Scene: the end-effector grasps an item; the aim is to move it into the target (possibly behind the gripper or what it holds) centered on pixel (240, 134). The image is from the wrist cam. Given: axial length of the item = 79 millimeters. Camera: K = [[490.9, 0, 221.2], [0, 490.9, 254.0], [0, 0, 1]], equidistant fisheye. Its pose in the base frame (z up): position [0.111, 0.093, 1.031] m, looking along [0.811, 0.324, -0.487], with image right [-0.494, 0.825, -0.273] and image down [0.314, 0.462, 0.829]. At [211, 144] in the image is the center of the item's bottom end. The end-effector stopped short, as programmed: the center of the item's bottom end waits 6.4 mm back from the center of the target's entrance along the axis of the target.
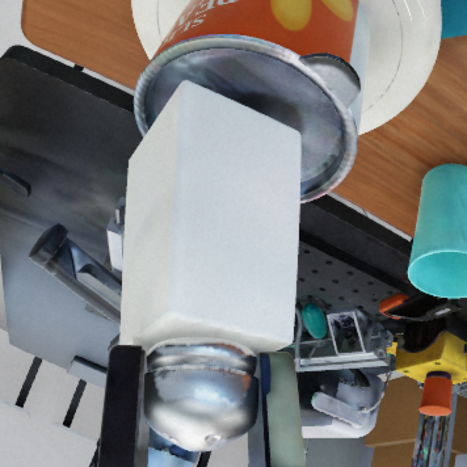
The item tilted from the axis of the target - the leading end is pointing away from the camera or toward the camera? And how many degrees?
Away, 4°
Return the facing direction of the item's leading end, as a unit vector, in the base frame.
[0.13, -0.22, -0.97]
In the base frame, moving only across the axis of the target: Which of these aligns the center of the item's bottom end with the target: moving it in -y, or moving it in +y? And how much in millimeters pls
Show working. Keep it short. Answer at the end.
Move right ≈ 6.5 mm, along [-0.29, 0.96, 0.00]
Move away from the camera ≈ -0.9 mm, along [0.96, 0.29, 0.00]
y: 6.5 × 0.96 + -0.9 × 0.29 = 6.0 mm
So: +y, 6.0 mm
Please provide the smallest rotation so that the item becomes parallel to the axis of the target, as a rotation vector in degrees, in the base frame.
[13, 8, 0]
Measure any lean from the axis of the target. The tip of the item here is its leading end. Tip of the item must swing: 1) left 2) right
2
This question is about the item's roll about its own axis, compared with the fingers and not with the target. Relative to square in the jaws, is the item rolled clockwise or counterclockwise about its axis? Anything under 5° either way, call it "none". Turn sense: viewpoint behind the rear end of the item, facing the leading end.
Clockwise
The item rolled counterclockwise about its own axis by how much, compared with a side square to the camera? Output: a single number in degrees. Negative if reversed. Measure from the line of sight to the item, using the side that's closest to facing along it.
-28
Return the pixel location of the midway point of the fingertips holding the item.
[199, 373]
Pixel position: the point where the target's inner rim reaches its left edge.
[144, 99]
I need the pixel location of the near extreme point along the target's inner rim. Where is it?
[273, 58]
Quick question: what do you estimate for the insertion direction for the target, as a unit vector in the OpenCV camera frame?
[0.27, -0.83, 0.49]
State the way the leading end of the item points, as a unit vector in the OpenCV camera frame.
[0.02, -0.86, 0.51]
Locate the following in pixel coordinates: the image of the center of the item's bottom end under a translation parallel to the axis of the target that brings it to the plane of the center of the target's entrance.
[218, 128]
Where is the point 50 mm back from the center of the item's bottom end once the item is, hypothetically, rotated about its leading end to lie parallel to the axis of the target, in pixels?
[147, 307]
